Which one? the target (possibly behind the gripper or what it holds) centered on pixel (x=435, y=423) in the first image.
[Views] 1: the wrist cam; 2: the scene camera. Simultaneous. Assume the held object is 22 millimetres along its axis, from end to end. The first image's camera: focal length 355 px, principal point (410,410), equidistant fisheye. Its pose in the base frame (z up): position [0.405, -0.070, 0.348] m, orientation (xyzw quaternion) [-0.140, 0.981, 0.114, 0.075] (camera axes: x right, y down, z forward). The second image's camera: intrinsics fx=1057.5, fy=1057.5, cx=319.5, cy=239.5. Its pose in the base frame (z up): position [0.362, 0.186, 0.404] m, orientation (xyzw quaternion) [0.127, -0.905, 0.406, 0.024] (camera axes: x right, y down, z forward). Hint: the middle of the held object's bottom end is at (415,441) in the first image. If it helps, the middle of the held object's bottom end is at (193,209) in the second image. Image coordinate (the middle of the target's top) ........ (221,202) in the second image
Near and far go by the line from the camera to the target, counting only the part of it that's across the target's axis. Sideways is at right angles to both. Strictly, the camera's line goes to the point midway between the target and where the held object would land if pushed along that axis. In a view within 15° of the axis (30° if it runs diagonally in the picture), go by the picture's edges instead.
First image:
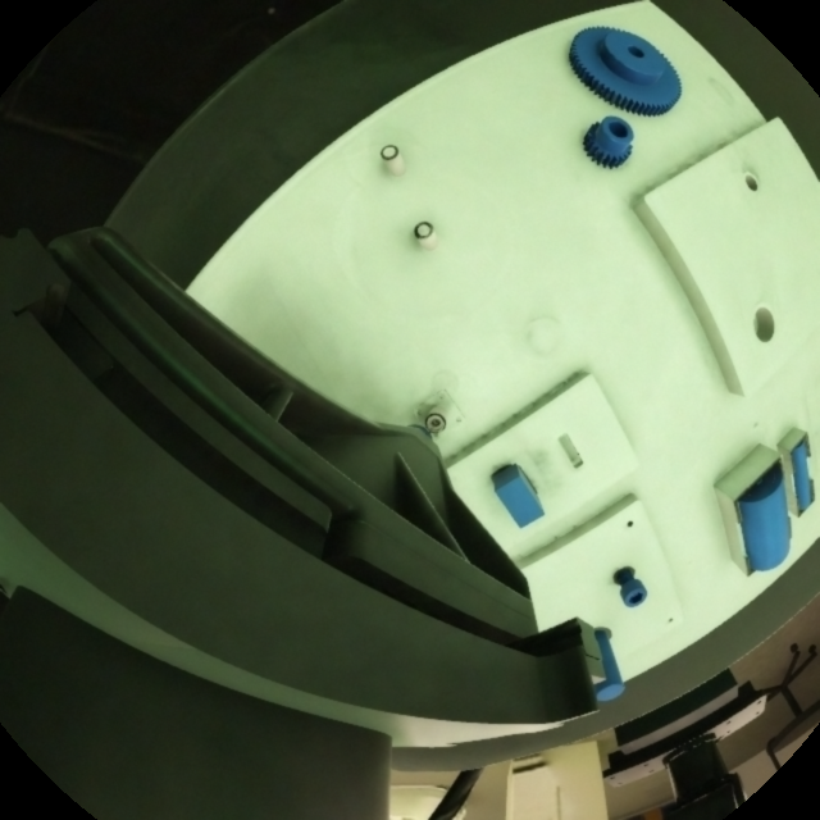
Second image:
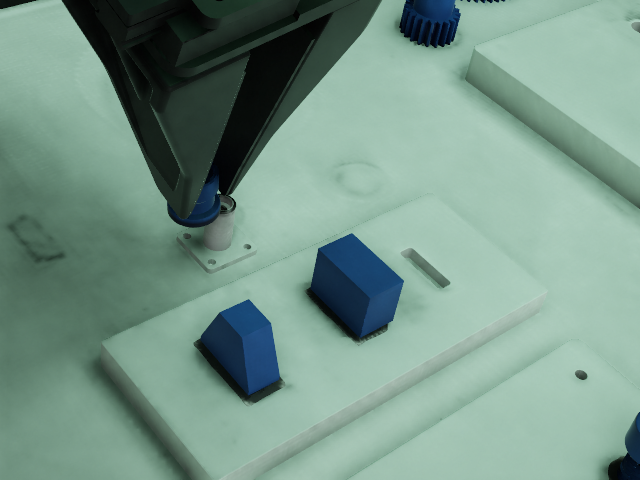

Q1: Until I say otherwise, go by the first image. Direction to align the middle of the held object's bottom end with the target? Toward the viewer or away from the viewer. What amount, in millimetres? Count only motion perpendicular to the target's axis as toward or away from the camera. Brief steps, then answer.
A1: The first image: leading end at (415,441), target at (435,423)
The second image: leading end at (193,209), target at (221,202)
Let g be the gap along the axis, d the offset away from the first image's camera, and s the offset to the right in the first image
s ≈ -3.8 mm
In the first image it looks 9.6 mm out along the axis: 0.26 g + 0.96 d + 0.05 s = 9.6
In the second image it looks -2.7 mm out along the axis: 0.76 g - 0.6 d - 0.25 s = -2.7
Solving: g = 2.7 mm, d = 9.5 mm
Answer: Toward, 9.5 mm

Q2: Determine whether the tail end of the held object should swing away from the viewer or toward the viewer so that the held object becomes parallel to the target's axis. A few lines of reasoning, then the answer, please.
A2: If it were straight, the held object would be seen about 19° from end-on
It's seen about 25° from end-on
Its tail end leans 25 - 19 = 6° away from the viewer, so its leading end points toward the viewer
Answer: Toward

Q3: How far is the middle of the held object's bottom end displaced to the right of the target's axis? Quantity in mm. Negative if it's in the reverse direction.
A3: -3.8
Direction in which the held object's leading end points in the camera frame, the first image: [0.24, -0.28, 0.93]
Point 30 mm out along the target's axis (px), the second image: (231,115)
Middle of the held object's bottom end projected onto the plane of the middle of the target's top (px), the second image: (193,217)
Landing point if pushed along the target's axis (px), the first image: (416,439)

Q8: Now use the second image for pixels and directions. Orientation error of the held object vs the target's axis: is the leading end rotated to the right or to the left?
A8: Right

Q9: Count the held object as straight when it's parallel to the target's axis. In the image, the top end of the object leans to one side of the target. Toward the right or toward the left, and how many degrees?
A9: Toward the left, 4°
